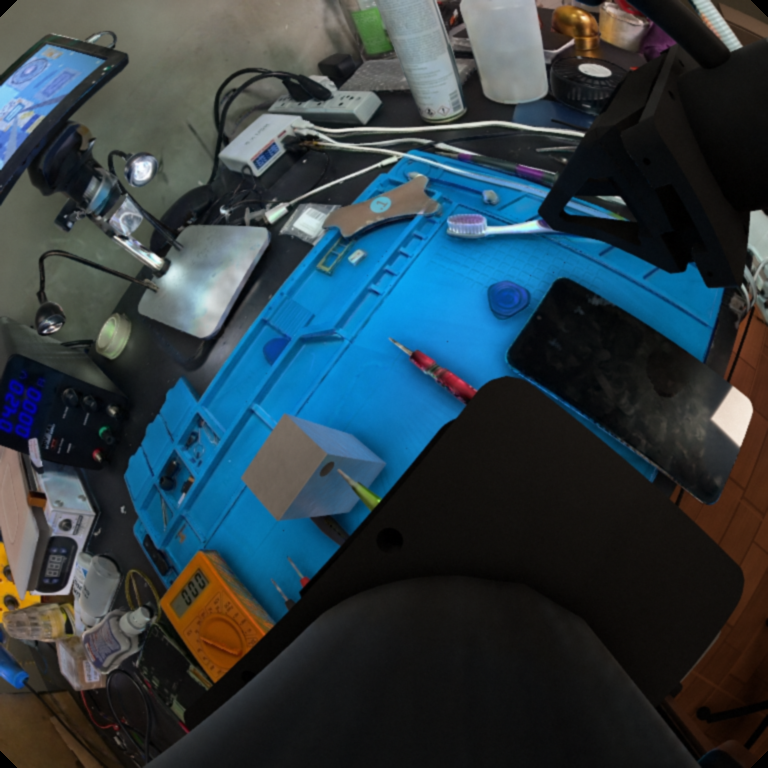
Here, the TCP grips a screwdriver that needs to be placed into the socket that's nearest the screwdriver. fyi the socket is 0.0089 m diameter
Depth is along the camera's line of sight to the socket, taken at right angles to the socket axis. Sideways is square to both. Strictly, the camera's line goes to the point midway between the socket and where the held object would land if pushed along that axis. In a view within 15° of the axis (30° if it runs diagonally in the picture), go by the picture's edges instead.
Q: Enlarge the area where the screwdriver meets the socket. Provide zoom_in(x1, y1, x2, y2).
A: zoom_in(290, 430, 390, 530)
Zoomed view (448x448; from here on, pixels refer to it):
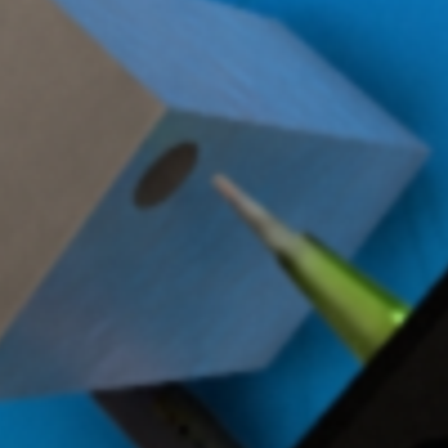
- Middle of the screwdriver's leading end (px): (215, 177)
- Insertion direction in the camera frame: [-0.73, -0.53, 0.43]
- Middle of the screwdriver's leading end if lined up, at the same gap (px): (186, 194)
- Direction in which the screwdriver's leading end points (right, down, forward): [-0.72, -0.55, 0.42]
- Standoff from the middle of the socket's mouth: 3.0 mm
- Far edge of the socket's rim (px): (179, 187)
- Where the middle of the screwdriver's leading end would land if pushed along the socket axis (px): (195, 159)
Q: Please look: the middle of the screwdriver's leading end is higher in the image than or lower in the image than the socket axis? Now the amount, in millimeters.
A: 3.2 mm higher
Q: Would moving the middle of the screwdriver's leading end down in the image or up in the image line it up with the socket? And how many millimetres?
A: 3.2 mm down
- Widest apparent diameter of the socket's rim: 87 px
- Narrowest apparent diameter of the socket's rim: 36 px
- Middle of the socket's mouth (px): (166, 175)
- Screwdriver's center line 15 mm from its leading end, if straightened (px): (321, 274)
